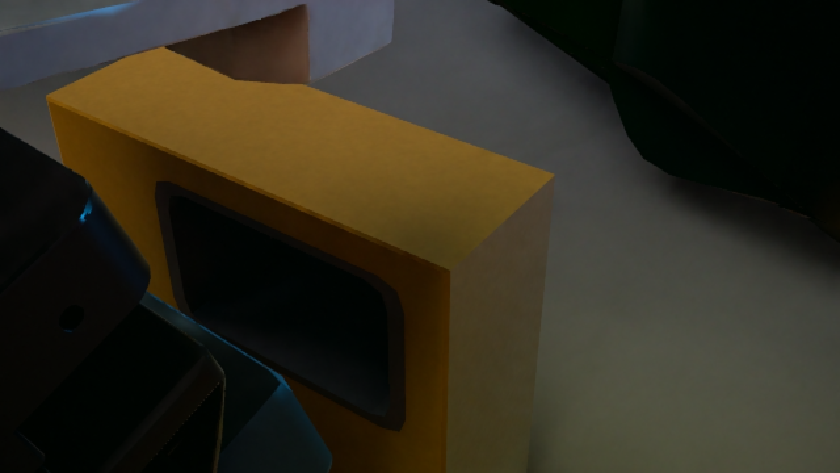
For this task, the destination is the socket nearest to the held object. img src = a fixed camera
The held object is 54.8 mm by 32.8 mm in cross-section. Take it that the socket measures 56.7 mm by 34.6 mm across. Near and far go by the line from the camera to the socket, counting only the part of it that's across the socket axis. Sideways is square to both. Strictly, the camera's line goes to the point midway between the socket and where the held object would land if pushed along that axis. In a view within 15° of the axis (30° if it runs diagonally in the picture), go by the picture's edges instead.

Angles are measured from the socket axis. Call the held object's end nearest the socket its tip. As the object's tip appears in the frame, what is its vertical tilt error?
Tip tilted up
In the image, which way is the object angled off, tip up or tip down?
Tip up
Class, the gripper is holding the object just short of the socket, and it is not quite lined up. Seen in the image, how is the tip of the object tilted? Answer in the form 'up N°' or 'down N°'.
up 9°
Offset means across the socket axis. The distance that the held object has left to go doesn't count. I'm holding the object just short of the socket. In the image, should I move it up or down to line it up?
up
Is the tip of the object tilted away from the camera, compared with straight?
No
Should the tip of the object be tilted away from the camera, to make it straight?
Yes
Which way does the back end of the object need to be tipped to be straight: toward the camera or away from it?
The back end needs to be tipped toward the camera.
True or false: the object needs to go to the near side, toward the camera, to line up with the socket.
False
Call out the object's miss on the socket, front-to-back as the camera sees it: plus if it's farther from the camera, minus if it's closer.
-1.7 mm
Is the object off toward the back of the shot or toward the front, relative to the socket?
Toward the front
